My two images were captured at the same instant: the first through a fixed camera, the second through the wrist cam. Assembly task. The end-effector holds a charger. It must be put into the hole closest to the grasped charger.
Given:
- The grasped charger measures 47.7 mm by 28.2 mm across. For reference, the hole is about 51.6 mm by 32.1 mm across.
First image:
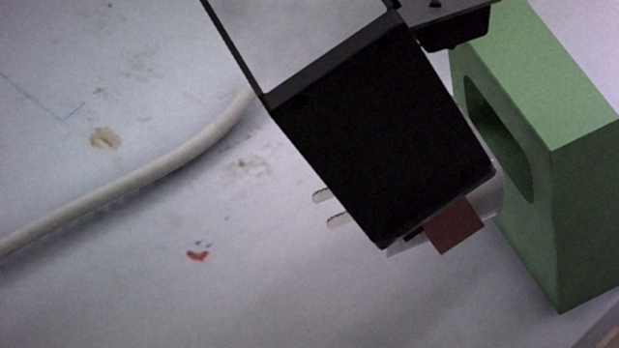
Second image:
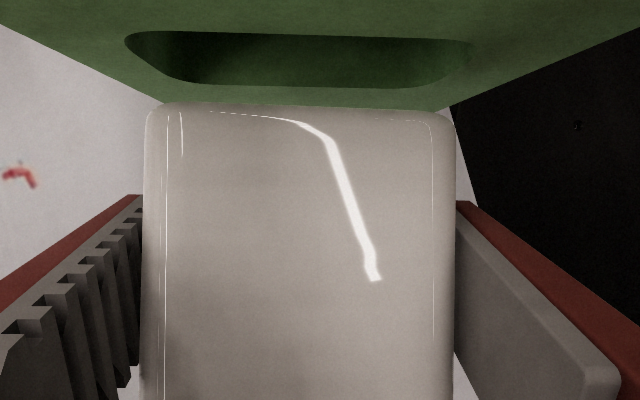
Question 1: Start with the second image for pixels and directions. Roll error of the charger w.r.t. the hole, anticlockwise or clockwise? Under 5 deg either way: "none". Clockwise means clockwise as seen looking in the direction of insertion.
none
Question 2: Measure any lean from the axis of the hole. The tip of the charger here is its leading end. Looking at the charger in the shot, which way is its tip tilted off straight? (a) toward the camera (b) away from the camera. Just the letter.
b
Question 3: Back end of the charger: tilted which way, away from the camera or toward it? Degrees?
Toward the camera, 6°
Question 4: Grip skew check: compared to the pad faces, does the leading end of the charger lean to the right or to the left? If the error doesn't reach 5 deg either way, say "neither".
neither
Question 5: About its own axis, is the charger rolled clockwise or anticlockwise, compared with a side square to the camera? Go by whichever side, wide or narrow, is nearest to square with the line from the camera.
Clockwise
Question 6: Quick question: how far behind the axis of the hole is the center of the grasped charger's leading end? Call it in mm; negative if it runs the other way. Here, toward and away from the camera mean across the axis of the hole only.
0.7
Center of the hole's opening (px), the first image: [498, 139]
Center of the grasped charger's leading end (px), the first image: [476, 150]
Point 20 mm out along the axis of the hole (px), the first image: [450, 162]
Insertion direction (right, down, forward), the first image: [0.89, -0.42, 0.15]
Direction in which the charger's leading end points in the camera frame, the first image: [0.91, -0.36, 0.22]
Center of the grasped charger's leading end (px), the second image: [303, 122]
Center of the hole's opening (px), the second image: [304, 67]
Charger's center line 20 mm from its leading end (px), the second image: [301, 238]
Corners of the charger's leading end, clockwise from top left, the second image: [132, 94], [471, 108], [410, 140], [184, 132]
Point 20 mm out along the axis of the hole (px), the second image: [303, 185]
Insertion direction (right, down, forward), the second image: [0.01, -1.00, -0.08]
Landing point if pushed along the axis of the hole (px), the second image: [303, 68]
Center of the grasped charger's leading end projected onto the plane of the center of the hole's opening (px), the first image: [498, 140]
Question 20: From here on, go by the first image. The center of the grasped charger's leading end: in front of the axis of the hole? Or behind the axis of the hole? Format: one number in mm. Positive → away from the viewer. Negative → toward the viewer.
0.6
